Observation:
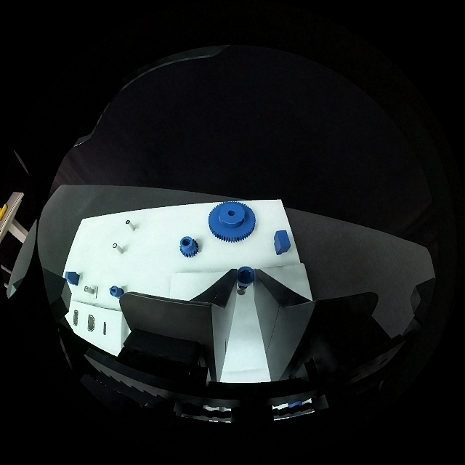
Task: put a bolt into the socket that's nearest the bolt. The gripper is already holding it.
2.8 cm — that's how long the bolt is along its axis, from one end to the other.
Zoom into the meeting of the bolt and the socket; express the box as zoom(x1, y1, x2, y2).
zoom(190, 240, 290, 340)
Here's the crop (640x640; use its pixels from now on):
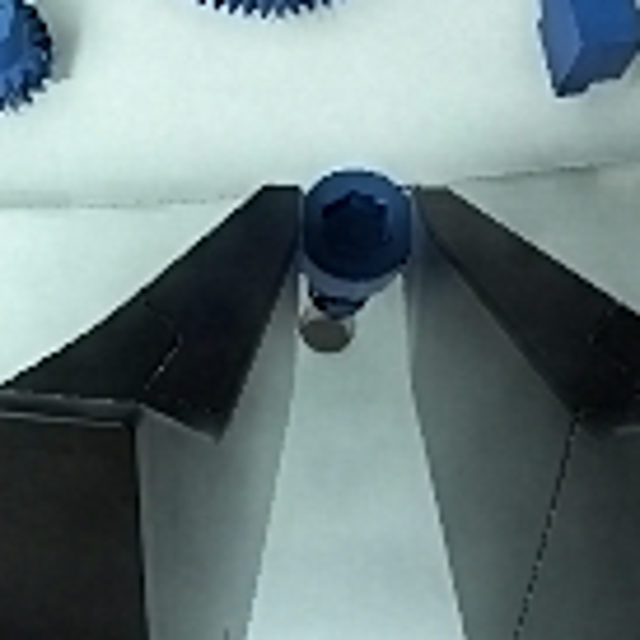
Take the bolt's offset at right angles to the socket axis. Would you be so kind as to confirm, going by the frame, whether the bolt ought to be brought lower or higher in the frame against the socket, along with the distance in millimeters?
Higher, 1.7 mm
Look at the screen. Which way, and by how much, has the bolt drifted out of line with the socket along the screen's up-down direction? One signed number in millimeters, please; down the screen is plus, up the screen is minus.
+1.7 mm
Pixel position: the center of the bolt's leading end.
(338, 288)
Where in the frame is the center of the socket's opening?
(327, 325)
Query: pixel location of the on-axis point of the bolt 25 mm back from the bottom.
(354, 233)
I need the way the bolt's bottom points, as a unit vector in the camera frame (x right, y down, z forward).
[-0.01, 0.54, 0.84]
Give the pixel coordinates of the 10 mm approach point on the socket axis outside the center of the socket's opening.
(331, 311)
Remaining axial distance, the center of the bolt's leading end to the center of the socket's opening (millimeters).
Can't tell exactly when looking along the axis: probably 22 to 39 mm. A side view would help.
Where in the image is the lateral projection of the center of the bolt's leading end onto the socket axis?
(339, 275)
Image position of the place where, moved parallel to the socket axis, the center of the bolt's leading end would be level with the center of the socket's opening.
(326, 336)
